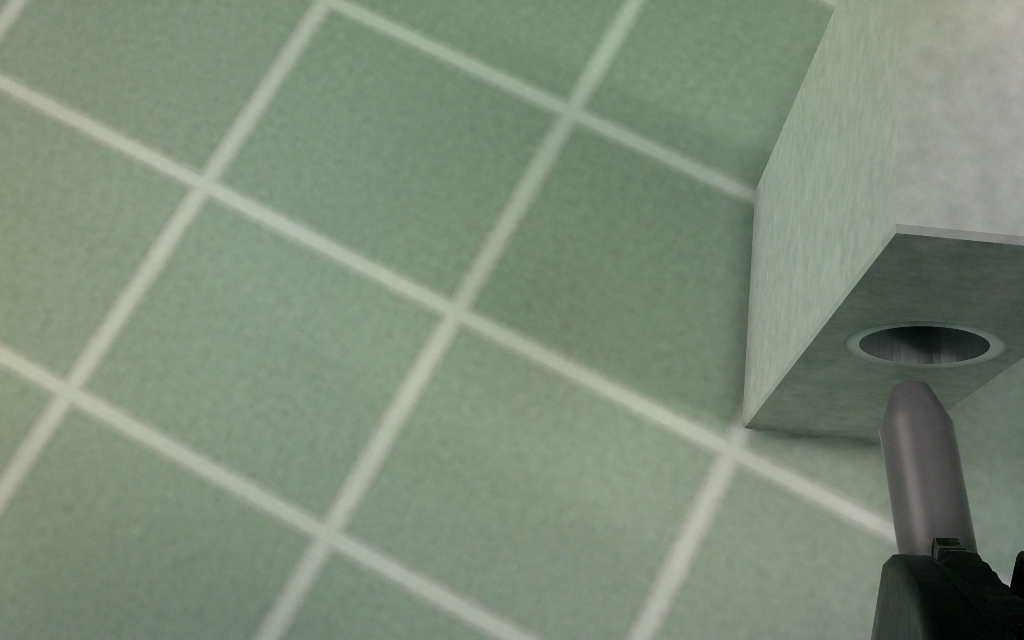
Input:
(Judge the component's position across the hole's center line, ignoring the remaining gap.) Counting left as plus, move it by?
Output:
-1.4 mm
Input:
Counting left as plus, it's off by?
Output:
1.4 mm
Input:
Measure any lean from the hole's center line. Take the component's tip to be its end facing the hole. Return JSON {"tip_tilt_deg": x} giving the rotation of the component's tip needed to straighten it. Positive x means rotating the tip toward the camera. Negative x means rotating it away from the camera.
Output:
{"tip_tilt_deg": 5}
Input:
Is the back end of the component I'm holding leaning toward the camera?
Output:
Yes.
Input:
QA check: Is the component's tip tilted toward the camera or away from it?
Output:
The tip is tilted 5° away from the camera.
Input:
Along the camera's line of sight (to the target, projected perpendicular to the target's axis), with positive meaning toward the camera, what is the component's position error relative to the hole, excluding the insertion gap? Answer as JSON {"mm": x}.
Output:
{"mm": -3.7}
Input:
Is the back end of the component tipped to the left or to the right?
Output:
right
